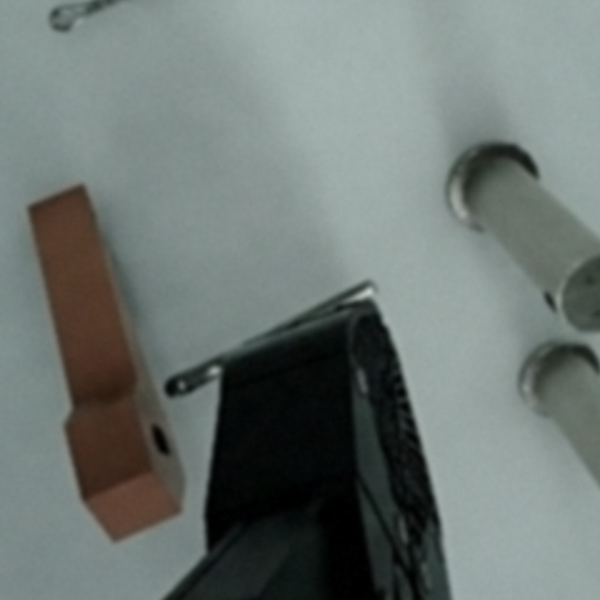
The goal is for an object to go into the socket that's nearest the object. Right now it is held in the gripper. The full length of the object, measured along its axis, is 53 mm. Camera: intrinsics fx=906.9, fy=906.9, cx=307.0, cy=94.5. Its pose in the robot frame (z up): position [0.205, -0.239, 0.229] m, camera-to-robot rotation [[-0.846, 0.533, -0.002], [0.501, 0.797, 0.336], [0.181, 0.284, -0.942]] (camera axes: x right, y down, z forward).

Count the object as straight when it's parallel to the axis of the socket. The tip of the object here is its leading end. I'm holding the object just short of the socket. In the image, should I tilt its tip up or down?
Up
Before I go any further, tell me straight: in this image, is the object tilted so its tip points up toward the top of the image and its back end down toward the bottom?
No
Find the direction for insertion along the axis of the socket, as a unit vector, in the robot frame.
[0.98, -0.17, 0.00]
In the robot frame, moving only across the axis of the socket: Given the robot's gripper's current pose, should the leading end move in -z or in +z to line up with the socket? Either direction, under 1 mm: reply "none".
+z
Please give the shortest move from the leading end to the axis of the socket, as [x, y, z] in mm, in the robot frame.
[1.6, 8.9, 2.8]
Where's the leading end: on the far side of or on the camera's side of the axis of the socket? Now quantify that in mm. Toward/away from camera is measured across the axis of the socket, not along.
Unclear from this view: probably between 10.0 mm to the camera's side and 1.0 mm to the far side. A closer look or another angle would help.
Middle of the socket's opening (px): (160, 439)
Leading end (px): (165, 392)
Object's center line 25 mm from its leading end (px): (264, 342)
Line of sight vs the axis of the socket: 77°
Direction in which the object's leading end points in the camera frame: [-0.90, 0.44, -0.07]
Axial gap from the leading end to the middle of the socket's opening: 5.3 mm
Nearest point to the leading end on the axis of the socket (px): (182, 430)
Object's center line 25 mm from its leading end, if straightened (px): (267, 348)
